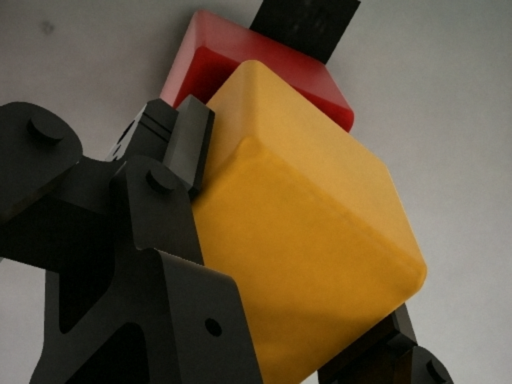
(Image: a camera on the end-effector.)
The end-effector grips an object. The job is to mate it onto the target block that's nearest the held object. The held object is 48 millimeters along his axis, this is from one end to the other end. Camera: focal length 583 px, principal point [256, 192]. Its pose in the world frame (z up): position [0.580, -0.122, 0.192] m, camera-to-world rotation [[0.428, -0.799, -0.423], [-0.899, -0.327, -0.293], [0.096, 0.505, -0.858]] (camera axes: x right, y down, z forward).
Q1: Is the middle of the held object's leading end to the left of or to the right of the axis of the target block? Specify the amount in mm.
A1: 3 mm right

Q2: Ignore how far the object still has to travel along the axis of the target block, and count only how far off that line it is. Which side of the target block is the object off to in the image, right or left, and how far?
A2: Right, 3 mm

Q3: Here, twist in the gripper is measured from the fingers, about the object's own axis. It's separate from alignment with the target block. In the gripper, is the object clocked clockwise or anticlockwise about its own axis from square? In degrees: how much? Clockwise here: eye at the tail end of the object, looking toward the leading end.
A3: 0°

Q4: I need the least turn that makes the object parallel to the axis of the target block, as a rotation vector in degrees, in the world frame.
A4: [4, 3, 0]

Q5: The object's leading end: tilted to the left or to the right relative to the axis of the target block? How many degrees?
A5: 5° right

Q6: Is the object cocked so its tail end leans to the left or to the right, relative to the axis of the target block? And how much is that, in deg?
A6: 5° left

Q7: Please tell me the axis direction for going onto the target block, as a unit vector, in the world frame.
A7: [0.00, 0.00, -1.00]

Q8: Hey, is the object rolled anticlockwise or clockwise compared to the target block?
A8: Clockwise

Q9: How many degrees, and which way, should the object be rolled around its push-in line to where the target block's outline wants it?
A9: 15° counterclockwise.

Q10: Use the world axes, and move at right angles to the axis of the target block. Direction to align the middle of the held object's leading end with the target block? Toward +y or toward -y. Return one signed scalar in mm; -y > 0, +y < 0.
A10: -3

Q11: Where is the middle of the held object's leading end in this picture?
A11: [261, 174]

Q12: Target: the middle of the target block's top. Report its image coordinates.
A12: [245, 158]

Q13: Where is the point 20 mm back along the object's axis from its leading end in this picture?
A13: [262, 215]

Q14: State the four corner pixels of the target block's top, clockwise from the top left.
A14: [199, 49], [359, 118], [283, 247], [135, 198]

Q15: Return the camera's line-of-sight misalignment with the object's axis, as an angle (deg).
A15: 30

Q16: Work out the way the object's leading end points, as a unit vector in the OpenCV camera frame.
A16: [0.00, -0.52, 0.85]

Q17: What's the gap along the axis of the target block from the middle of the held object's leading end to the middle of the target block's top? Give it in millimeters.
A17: 9 mm

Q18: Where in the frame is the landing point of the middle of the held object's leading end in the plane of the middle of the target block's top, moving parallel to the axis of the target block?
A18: [258, 158]

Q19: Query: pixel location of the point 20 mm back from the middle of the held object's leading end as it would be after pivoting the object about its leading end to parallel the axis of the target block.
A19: [270, 214]
